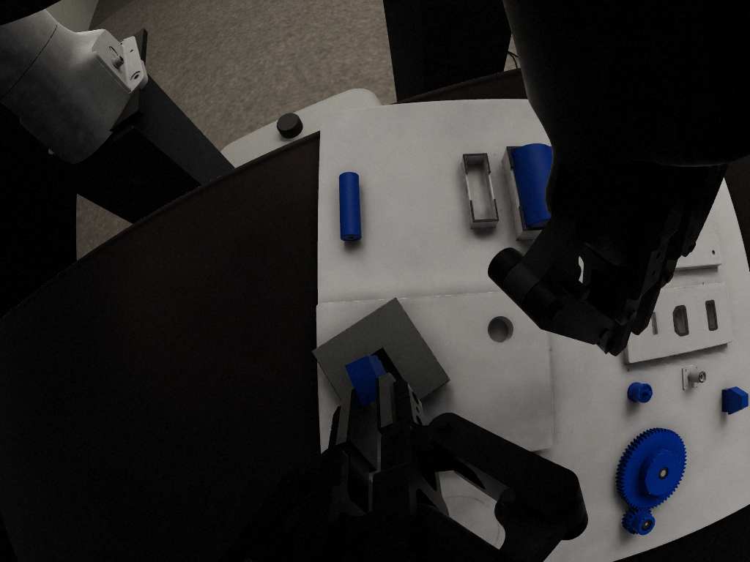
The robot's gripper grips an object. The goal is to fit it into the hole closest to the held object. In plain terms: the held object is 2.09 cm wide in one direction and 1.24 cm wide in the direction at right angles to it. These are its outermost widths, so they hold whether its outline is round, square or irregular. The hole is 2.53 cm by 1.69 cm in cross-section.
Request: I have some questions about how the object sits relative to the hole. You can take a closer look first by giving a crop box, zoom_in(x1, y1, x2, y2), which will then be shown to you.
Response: zoom_in(330, 310, 440, 420)
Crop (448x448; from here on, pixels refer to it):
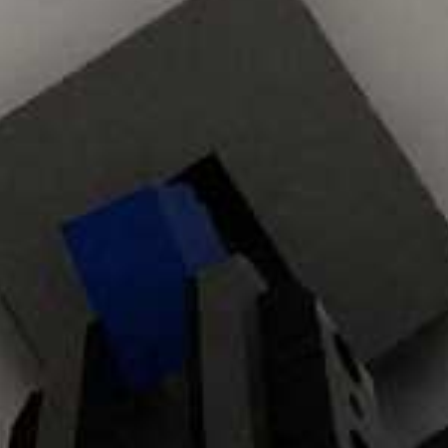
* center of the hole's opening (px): (211, 259)
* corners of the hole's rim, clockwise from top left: (112, 215), (213, 151), (311, 303), (208, 367)
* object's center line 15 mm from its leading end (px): (167, 282)
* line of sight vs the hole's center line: 7°
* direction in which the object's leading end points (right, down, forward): [0.29, 0.19, 0.94]
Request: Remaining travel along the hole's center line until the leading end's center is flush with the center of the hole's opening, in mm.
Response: Unclear when looking along the axis: probably 0 to 17 mm. A side view would settle it.
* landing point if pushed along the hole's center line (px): (213, 270)
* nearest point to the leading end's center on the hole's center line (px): (199, 263)
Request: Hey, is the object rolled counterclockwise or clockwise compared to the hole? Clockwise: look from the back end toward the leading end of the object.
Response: clockwise
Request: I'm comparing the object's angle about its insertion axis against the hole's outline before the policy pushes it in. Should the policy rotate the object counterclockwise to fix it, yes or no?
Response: Yes.
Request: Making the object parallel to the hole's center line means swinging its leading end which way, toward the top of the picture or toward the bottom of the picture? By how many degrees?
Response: 1° down
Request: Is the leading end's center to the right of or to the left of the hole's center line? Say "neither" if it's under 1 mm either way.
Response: neither
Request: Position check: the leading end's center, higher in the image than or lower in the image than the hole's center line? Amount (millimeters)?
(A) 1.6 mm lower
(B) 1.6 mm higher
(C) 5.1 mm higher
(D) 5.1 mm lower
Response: A
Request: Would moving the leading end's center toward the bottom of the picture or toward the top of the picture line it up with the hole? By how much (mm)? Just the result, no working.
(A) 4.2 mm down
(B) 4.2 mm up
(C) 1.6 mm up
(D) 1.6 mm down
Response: C
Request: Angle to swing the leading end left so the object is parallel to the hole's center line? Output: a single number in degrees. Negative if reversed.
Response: 9
